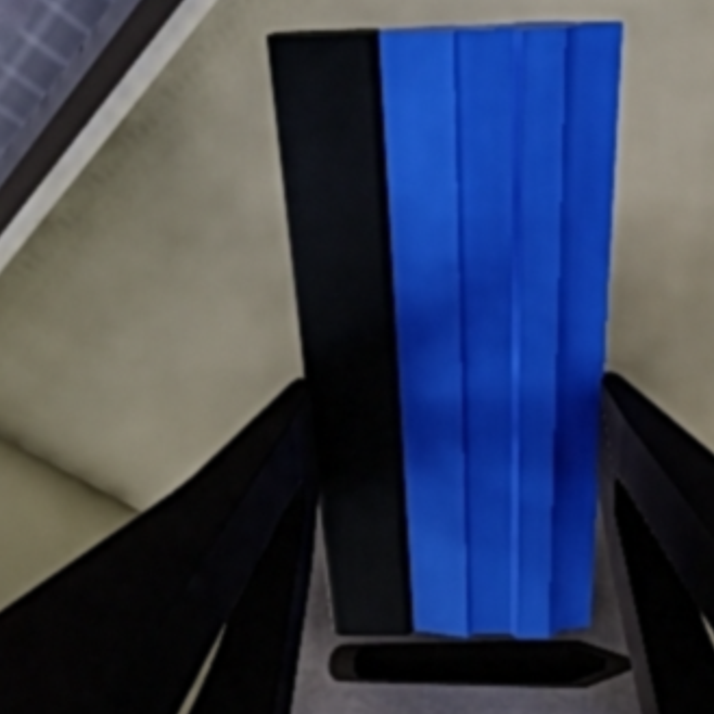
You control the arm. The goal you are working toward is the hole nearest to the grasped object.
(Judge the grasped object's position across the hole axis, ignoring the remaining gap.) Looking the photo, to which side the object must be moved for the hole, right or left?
Right

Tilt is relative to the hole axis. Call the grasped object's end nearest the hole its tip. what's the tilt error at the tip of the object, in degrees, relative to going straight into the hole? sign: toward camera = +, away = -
+7°

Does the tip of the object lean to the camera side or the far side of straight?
It leans to the camera side, by 7°.
